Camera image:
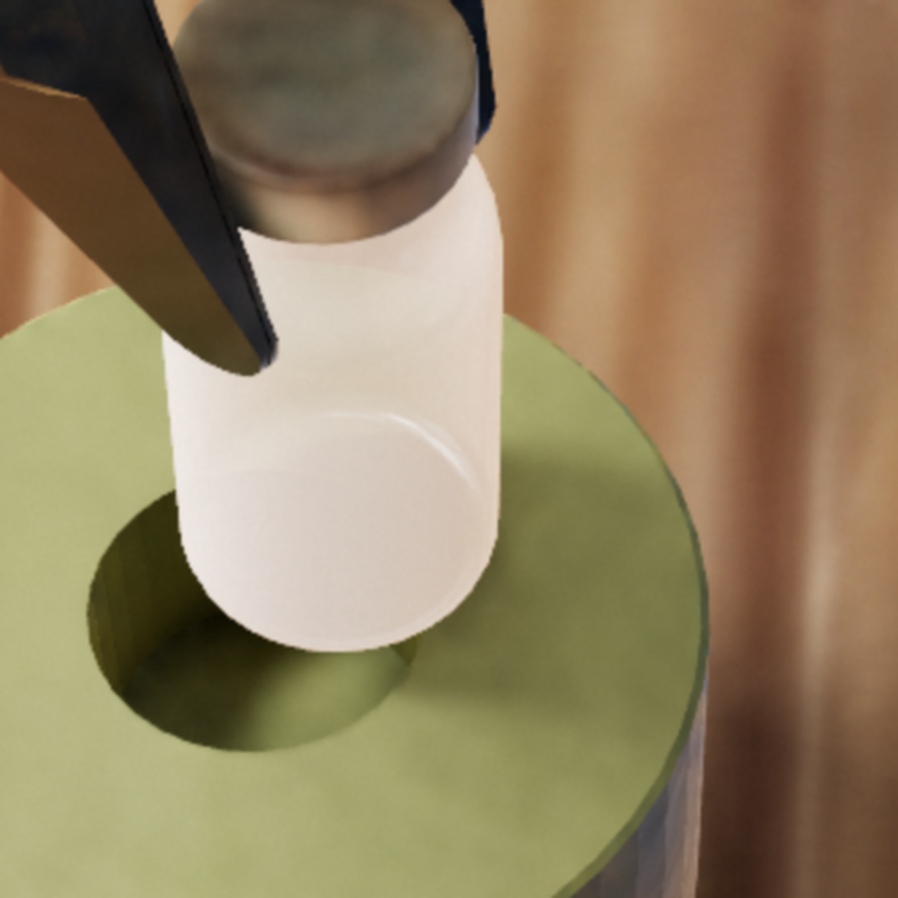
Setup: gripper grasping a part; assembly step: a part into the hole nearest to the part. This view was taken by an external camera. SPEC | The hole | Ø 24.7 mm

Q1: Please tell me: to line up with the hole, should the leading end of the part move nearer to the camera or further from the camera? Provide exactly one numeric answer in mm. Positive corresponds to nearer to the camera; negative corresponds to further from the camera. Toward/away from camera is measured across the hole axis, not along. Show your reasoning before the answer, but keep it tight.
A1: Leading end at (339, 529), hole at (255, 607)
Gap along the axis ≈ 2.8 mm
Pushed straight in, it lands at (340, 551)
Its miss has a component of 48.4 px further from the camera
Scale that way ≈ 11.29 px/mm
Offset = 48.4 / 11.29 = 4.3 mm
=> 4.3

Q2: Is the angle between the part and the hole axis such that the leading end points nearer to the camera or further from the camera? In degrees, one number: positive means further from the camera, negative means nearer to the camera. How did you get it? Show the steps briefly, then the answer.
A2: Leading end at (339, 529)
50 mm back along its center line: (322, 80)
If it were straight, that would be at (305, 79)
The difference has a component of 2.8 px nearer to the camera
At about 11.97 px/mm, that's 2.8 / 11.97 = 0.2 mm
Its back end leans asin(0.2 / 50) = 0° that way
=> 0

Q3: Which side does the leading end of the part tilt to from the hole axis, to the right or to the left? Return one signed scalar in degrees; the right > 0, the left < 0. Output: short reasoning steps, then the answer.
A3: Leading end at (339, 529)
50 mm back along its center line: (322, 80)
If it were straight, that would be at (305, 79)
The difference has a component of 16.7 px to the right
At about 15.85 px/mm, that's 16.7 / 15.85 = 1.1 mm
Its back end leans asin(1.1 / 50) = 1° that way, so its leading end points to the left
=> -1

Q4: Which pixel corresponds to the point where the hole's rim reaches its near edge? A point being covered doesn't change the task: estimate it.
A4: (267, 751)

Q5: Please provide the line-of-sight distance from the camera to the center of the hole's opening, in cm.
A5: 30.3 cm

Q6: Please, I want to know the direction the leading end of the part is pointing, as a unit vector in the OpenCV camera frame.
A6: [0.08, 0.58, 0.81]
